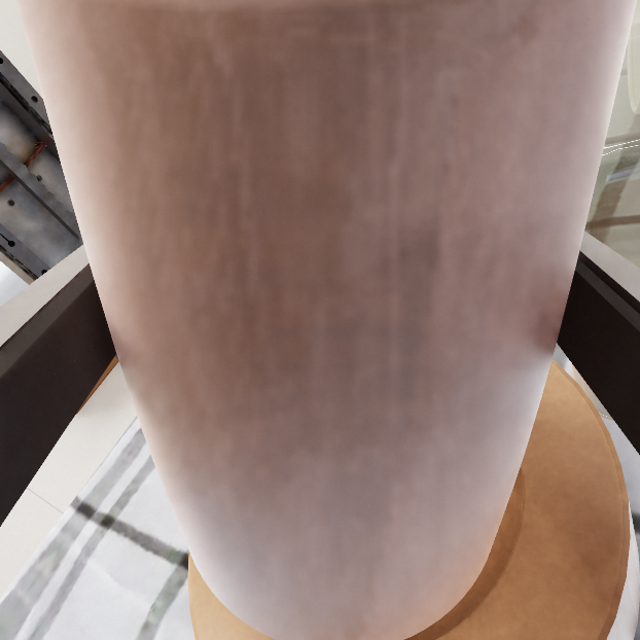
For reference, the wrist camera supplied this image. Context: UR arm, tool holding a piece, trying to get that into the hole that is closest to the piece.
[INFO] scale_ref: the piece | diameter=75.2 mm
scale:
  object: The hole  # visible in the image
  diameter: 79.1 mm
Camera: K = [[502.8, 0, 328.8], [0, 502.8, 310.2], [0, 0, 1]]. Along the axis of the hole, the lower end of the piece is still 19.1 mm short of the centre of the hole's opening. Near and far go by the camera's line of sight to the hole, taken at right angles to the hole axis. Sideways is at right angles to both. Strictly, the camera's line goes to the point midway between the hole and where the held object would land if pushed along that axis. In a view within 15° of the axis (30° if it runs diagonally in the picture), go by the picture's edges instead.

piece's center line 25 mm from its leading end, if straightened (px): (287, 419)
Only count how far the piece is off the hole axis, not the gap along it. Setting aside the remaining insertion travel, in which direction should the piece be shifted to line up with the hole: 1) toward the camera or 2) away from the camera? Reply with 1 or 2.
2
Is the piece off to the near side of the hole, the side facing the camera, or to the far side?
near
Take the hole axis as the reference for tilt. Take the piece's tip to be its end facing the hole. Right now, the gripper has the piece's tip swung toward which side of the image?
Left
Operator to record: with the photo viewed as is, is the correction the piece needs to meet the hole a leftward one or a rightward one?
Rightward
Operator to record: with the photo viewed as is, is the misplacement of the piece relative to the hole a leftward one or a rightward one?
Leftward
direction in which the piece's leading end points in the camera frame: [0.02, 0.73, 0.68]
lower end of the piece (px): (338, 472)
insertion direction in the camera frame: [0.45, 0.65, 0.62]
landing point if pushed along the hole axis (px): (369, 504)
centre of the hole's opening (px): (371, 485)
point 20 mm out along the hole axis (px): (340, 451)
